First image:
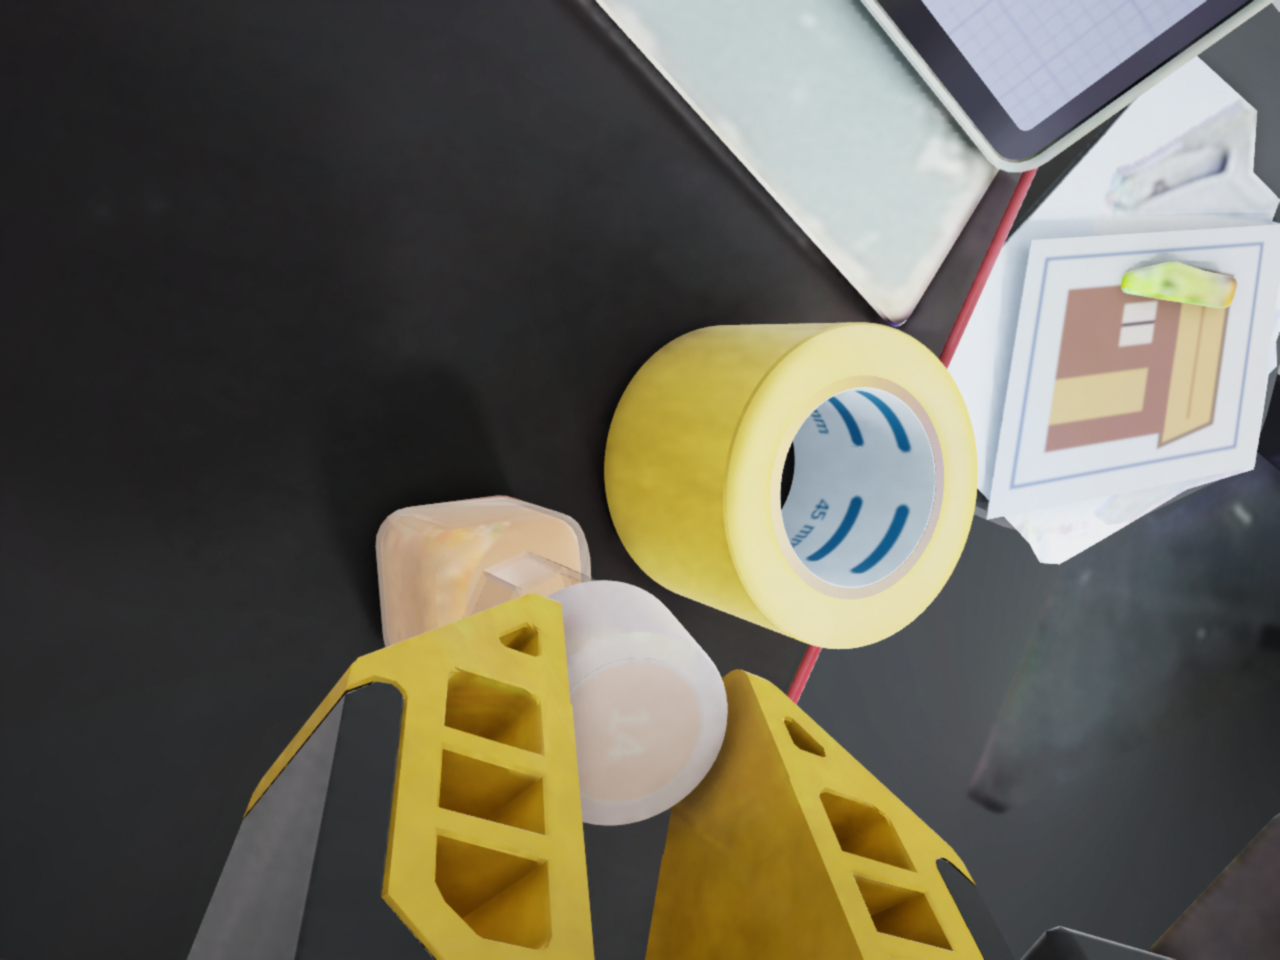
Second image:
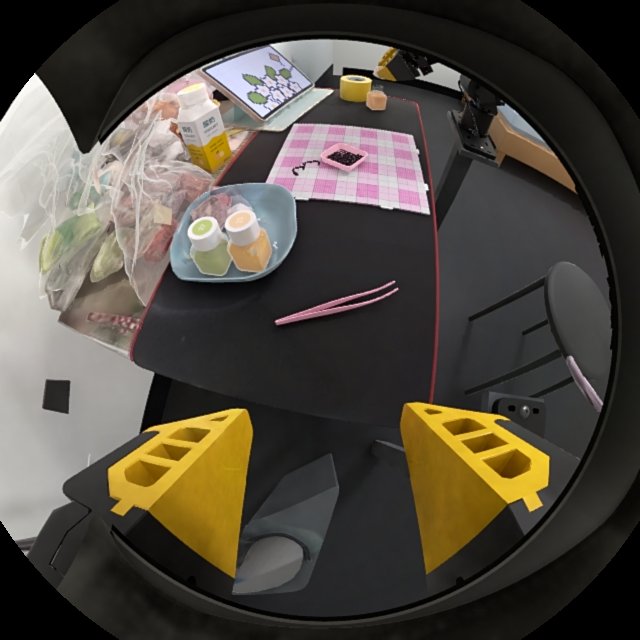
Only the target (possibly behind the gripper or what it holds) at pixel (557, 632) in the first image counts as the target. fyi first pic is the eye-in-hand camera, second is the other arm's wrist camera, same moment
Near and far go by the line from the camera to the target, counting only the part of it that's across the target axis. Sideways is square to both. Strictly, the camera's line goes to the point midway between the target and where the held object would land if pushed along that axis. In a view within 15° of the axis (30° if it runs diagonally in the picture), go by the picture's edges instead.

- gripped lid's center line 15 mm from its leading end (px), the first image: [621, 719]
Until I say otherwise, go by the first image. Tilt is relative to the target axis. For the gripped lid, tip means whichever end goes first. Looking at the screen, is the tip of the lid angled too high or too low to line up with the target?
Too high
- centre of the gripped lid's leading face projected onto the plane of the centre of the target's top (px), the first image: [518, 629]
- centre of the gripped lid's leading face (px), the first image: [592, 671]
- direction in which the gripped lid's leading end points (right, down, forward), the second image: [-0.18, 0.20, 0.96]
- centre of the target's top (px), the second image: [378, 86]
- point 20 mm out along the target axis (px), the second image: [379, 77]
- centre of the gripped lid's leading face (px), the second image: [380, 76]
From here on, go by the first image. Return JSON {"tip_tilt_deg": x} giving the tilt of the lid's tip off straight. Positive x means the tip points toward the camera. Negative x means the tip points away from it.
{"tip_tilt_deg": -6}
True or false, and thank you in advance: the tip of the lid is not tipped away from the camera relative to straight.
False
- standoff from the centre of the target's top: 26.5 mm
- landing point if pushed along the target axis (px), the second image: [378, 87]
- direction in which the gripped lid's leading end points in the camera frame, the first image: [-0.30, -0.26, 0.92]
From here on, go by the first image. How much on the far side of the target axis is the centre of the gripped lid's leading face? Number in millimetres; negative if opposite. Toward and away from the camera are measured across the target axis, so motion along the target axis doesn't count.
-6.9
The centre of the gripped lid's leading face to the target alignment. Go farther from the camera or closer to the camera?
farther
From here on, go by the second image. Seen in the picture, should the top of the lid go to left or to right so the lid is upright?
left
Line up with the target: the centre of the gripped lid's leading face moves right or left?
left
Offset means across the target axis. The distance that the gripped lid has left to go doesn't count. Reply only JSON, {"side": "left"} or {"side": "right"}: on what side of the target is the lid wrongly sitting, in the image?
{"side": "right"}
